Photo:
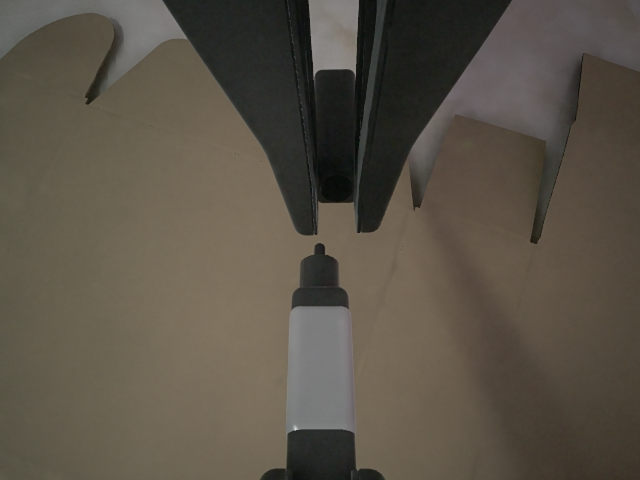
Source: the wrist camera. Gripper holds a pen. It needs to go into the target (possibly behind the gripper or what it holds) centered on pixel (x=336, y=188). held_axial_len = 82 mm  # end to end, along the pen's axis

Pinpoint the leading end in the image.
(319,244)
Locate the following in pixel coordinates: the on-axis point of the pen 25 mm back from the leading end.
(320,332)
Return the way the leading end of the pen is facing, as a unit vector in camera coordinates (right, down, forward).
[-0.01, -0.77, 0.64]
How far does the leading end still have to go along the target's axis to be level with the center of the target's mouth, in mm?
20.2 mm
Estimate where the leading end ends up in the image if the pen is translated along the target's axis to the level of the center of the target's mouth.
(319,180)
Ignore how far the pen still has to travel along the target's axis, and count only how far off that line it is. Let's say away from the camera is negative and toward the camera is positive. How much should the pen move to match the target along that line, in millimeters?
-3.7 mm
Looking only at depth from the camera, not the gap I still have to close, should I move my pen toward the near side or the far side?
Toward the far side.
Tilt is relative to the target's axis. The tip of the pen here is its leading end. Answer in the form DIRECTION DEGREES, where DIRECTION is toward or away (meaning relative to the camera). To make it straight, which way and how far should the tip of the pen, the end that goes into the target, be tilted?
toward 7
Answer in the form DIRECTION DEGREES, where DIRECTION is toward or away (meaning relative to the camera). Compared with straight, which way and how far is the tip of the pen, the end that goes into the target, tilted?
away 7
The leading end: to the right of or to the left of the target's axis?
Left
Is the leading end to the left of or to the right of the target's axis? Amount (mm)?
4.6 mm left
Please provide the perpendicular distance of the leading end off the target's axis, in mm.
5.9
